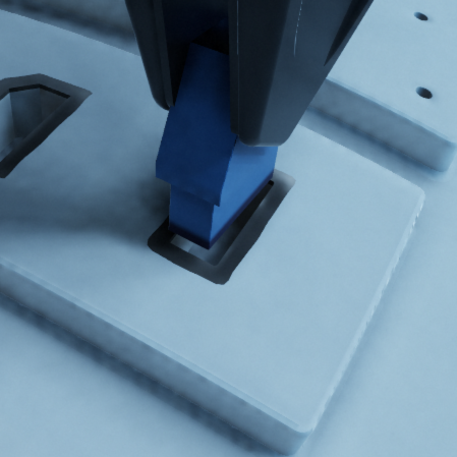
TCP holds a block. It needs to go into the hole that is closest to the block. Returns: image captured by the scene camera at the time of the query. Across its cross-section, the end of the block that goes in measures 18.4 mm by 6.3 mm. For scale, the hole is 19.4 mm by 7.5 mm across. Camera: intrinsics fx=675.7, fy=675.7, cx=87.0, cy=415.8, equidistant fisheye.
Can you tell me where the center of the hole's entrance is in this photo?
(224, 210)

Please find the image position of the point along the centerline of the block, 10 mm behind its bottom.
(229, 146)

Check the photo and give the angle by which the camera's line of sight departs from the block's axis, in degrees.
47 degrees

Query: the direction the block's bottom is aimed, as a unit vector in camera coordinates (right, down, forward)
[0.06, 0.47, 0.88]

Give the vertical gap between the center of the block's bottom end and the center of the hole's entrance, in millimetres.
1.5 mm

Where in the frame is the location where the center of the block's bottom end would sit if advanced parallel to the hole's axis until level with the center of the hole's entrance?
(221, 208)

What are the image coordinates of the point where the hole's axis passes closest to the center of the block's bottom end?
(226, 203)

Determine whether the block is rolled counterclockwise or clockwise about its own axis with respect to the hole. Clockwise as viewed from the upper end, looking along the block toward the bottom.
clockwise

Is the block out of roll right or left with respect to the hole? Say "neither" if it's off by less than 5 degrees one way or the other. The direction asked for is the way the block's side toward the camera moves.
neither

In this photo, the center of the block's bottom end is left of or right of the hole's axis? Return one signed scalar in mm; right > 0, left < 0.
-0.5

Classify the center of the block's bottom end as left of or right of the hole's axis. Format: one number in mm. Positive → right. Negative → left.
-0.5

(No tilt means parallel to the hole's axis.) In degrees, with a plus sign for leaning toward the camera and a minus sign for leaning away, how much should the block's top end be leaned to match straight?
+4°

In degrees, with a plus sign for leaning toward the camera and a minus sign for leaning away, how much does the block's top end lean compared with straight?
-4°

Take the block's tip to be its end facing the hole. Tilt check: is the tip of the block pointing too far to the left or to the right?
right

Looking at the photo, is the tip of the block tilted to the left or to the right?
To the right.

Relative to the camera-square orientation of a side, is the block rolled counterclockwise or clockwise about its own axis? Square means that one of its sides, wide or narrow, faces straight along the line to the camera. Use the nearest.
clockwise

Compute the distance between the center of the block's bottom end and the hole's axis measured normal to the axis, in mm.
0.5 mm
